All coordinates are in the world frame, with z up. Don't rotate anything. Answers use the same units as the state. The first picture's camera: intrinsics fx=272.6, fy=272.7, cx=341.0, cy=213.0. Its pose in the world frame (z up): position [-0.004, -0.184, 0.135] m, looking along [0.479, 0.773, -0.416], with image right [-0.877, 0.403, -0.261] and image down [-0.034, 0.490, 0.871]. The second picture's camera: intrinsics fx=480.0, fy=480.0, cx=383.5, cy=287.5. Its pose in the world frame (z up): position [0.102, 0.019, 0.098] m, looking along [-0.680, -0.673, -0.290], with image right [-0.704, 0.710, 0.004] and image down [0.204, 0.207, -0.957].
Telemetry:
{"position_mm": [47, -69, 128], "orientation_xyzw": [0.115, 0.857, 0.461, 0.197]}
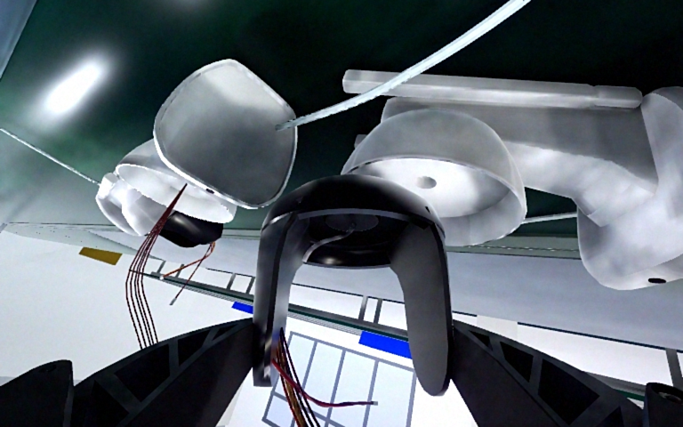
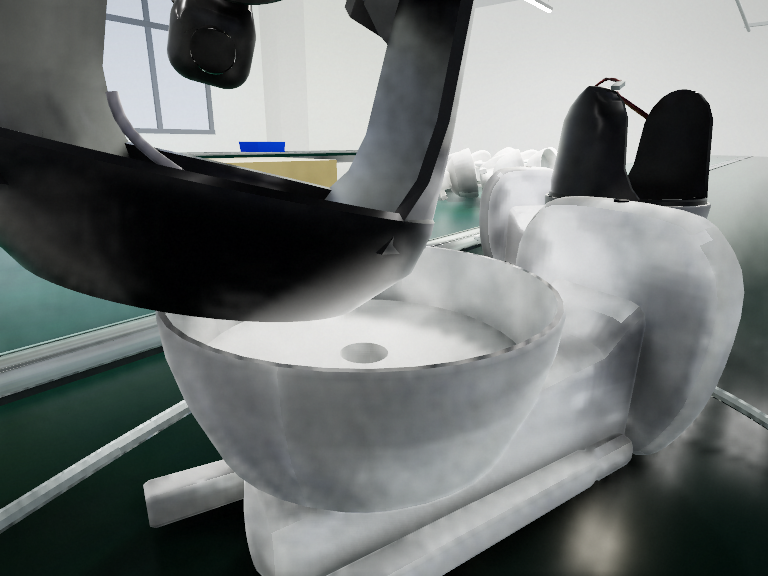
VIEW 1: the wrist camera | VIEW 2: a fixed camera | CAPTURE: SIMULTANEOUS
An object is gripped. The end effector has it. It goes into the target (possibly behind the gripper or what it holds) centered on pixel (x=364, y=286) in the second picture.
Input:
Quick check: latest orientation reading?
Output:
[0.115, 0.857, 0.461, 0.197]

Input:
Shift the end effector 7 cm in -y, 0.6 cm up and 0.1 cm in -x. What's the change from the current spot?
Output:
[-1, -70, 6]
